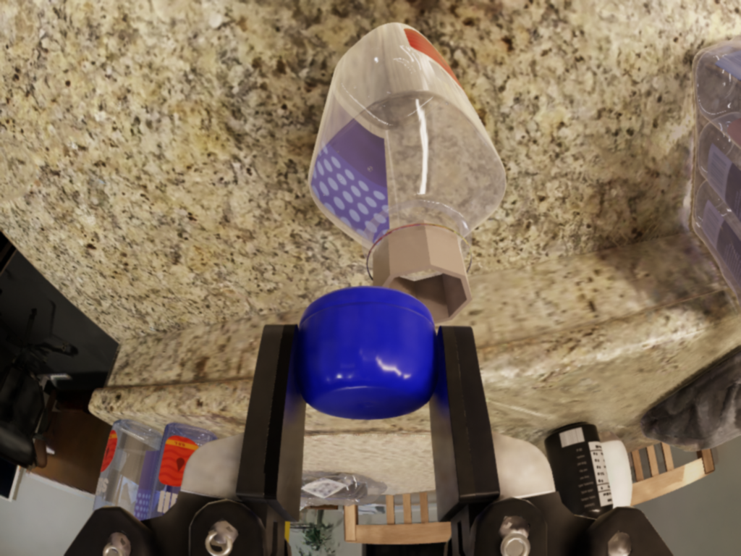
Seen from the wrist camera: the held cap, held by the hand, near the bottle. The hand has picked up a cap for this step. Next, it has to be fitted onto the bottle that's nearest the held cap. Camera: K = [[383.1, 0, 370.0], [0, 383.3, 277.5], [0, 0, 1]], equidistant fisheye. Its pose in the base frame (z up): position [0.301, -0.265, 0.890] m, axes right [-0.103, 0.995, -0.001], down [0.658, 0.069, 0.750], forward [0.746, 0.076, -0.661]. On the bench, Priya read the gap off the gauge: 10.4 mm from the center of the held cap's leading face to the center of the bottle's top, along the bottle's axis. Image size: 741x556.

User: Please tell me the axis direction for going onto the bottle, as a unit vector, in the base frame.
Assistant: [0.00, 0.00, -1.00]
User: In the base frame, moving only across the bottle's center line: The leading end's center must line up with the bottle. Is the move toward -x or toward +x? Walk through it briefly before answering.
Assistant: Move to the right ≈ 14.5 mm, along [-0.19, 0.98, 0.00]
Move further from the camera ≈ 5.9 mm, along [0.98, 0.19, 0.00]
x: 14.5 × -0.19 + 5.9 × 0.98 = 3.0 mm
Answer: +x
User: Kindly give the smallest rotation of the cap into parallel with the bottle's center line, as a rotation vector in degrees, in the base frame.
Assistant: [1, -4, 0]
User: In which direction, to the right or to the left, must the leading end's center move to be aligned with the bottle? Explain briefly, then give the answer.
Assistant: Leading end at [366, 321], bottle at [423, 299]
Gap along the axis ≈ 10.4 mm
Pushed straight on, it lands at [367, 288]
Its miss has a component of 56.1 px to the left
Scale that way ≈ 3.87 px/mm
Offset = 56.1 / 3.87 = 14.5 mm
Answer: Right
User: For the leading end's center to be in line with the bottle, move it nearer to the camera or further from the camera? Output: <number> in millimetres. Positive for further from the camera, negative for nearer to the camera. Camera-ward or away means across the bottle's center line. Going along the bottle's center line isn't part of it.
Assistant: 5.9
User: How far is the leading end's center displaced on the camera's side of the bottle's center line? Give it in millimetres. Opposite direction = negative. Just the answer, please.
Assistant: 5.9
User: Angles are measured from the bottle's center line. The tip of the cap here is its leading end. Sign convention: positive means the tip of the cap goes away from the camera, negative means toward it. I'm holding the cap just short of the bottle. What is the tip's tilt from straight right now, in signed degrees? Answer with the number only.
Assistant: -4
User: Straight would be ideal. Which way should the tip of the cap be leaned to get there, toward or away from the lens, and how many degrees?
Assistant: Away from the lens, 4°
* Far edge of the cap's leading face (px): [372, 350]
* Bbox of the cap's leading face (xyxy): [301, 283, 432, 350]
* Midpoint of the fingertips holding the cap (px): [366, 352]
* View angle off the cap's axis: 59°
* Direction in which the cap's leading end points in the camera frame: [-0.01, -0.80, 0.60]
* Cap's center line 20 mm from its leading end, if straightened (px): [366, 400]
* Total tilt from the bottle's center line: 4°
